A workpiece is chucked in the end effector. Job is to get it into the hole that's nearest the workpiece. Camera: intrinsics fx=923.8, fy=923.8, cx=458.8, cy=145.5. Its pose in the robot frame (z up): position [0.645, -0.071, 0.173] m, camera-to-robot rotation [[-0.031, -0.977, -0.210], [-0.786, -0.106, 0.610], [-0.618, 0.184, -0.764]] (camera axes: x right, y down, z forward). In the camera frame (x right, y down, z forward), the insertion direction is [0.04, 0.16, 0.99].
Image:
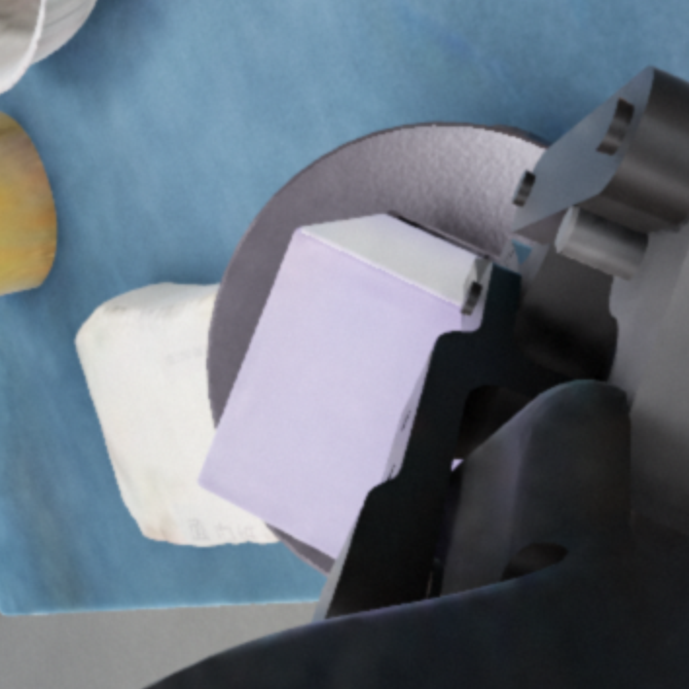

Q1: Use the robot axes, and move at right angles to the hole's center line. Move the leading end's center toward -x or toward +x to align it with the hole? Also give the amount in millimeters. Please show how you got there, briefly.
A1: Move to the right ≈ 0.3 mm, along [-0.02, -0.81, -0.59]
Move toward the bottom of the picture ≈ -0.6 mm, along [-0.93, -0.20, 0.30]
x: 0.3 × -0.02 + -0.6 × -0.93 = 0.6 mm
So: 0.6 mm +x

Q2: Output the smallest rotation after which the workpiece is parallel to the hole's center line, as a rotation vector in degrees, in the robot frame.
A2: [10, 9, 1]

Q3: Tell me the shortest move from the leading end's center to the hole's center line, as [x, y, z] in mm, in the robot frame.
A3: [0.5, -0.2, -0.4]

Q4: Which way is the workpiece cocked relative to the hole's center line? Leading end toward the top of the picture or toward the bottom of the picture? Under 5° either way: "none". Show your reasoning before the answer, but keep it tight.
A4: Leading end at (437, 360)
50 mm back along its center line: (365, 418)
If it were straight, that would be at (419, 380)
The difference has a component of 40.0 px toward the bottom of the picture
At about 5.92 px/mm, that's 40.0 / 5.92 = 6.8 mm
Its back end leans asin(6.8 / 50) = 8° that way, so its leading end points toward the top of the picture
So: up

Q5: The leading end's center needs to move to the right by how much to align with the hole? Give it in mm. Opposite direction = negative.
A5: +0.3

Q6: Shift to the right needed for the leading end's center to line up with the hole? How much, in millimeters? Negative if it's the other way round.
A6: +0.3

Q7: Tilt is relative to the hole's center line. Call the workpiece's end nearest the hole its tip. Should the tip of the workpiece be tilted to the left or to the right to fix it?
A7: The tip should be tilted to the left.

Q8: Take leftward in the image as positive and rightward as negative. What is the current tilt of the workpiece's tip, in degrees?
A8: -11°

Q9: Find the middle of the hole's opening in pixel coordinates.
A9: (441, 354)

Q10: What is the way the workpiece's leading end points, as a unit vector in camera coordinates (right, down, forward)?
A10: [0.23, 0.02, 0.97]

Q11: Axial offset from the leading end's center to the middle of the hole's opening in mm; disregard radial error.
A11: Hard to tell when looking along the axis: probably 0 to 17 mm. A look from the side would help.

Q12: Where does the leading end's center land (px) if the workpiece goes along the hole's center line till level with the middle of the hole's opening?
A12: (439, 357)
